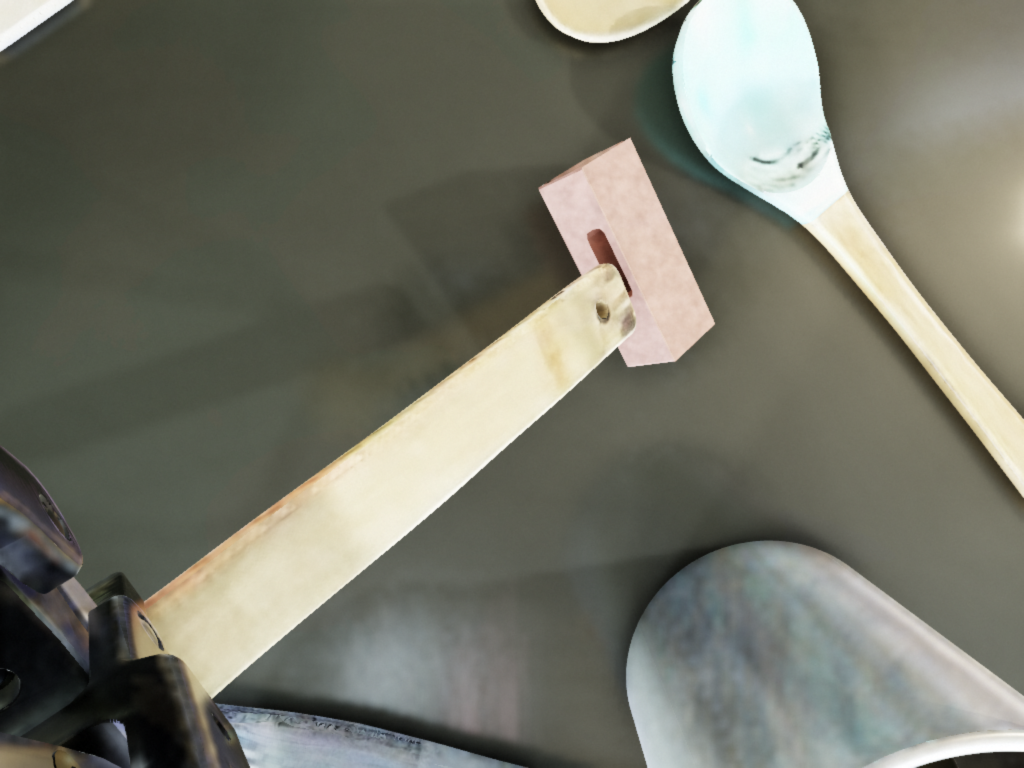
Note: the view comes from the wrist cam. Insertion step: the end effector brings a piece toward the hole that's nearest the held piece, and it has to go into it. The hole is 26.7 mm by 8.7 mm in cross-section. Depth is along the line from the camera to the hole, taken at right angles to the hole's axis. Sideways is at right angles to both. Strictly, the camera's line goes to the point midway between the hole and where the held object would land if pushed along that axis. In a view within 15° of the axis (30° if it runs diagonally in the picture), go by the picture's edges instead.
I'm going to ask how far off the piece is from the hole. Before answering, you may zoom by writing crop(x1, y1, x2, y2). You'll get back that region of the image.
crop(410, 110, 800, 500)
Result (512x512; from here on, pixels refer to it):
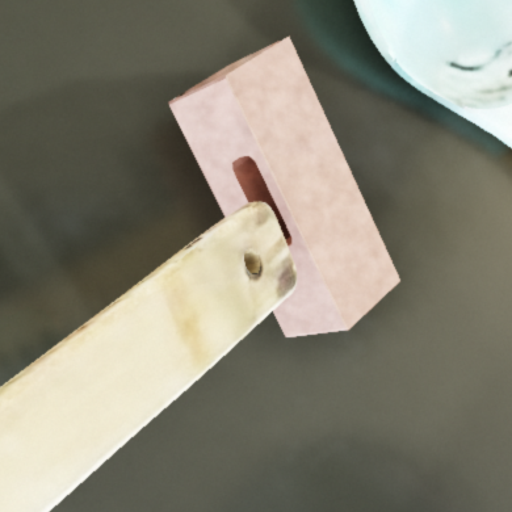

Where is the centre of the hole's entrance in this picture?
[262, 203]

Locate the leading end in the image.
[278, 241]

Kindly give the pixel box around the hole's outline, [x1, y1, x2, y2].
[228, 153, 296, 251]

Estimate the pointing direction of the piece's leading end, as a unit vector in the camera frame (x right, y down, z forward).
[0.58, -0.47, 0.67]

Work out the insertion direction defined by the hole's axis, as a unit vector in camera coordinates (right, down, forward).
[0.66, -0.53, 0.53]

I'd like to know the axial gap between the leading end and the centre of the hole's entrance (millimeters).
9.2 mm

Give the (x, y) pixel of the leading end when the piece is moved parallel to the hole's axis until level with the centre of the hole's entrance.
[299, 224]

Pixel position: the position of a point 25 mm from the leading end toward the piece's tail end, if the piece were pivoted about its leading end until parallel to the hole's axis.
[216, 291]

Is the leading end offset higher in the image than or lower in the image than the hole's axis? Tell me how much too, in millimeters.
lower, 10.1 mm

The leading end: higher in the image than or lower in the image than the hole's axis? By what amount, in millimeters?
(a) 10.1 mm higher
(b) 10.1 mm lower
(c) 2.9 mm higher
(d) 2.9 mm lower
b

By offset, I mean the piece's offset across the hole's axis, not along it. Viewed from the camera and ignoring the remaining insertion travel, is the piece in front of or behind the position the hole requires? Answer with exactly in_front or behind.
in_front

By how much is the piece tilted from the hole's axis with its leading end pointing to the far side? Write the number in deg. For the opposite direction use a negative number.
10

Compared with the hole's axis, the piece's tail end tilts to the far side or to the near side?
near side

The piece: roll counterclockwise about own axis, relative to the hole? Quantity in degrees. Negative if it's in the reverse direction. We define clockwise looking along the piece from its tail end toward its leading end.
-3

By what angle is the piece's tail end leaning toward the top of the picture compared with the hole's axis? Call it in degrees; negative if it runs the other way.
0
